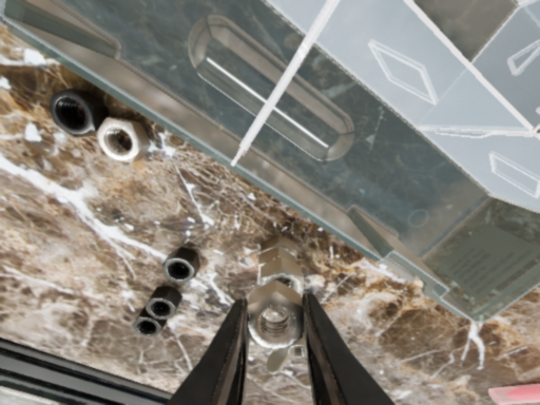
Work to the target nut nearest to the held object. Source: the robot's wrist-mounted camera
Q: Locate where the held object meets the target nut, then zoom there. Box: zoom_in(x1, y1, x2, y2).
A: zoom_in(220, 230, 340, 350)
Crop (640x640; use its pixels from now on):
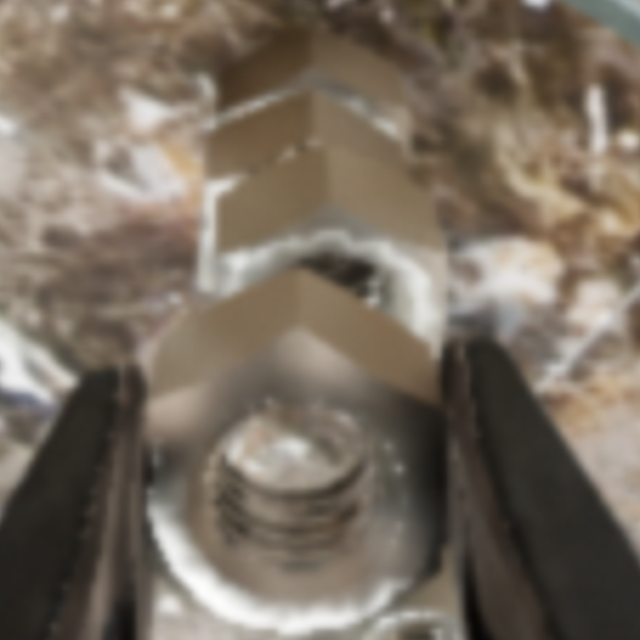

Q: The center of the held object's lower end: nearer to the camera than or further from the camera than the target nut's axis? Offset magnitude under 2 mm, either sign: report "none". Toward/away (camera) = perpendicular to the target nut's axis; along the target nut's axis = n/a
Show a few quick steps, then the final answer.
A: Leading end at (292, 405), target nut at (329, 319)
Gap along the axis ≈ 14.5 mm
Pushed straight on, it lands at (287, 287)
Its miss has a component of 33.9 px nearer to the camera
Scale that way ≈ 7.74 px/mm
Offset = 33.9 / 7.74 = 4.4 mm
So: nearer

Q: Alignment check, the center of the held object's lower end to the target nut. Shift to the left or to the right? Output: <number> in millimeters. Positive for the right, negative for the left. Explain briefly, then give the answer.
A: Leading end at (292, 405), target nut at (329, 319)
Gap along the axis ≈ 14.5 mm
Pushed straight on, it lands at (287, 287)
Its miss has a component of 39.9 px to the left
Scale that way ≈ 9.92 px/mm
Offset = 39.9 / 9.92 = 4.0 mm
So: 4.0

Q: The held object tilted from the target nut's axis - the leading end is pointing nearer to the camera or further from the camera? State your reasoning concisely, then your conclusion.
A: If it were straight, the held object would be seen about 47° from end-on
It's seen about 33° from end-on
Its back end leans 47 - 33 = 14° nearer to the camera, so its leading end points further from the camera
So: further

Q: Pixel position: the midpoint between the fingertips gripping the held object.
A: (292, 424)

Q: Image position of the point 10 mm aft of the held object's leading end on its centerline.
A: (294, 480)
